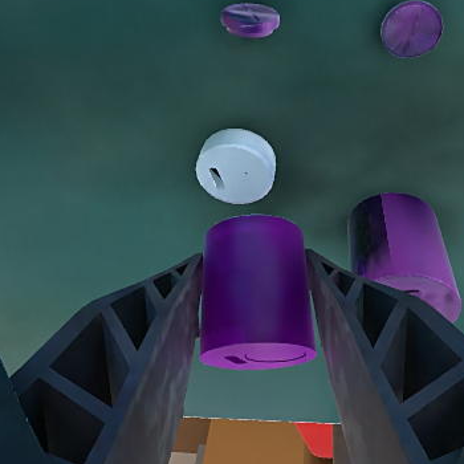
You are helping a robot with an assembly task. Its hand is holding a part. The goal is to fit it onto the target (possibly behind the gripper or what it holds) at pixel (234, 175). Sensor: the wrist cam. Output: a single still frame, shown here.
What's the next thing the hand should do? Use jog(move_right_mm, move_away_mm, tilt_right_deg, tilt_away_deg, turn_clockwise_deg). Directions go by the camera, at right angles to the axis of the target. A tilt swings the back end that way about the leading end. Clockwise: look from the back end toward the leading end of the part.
jog(-9.1, -9.6, -12, -15, 0)
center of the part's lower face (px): [253, 237]
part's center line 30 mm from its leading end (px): [258, 357]
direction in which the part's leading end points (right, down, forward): [-0.03, -0.77, 0.64]
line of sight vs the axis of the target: 41°
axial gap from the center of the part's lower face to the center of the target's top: 13 mm
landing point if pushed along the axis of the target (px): [259, 205]
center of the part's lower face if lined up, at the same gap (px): [226, 206]
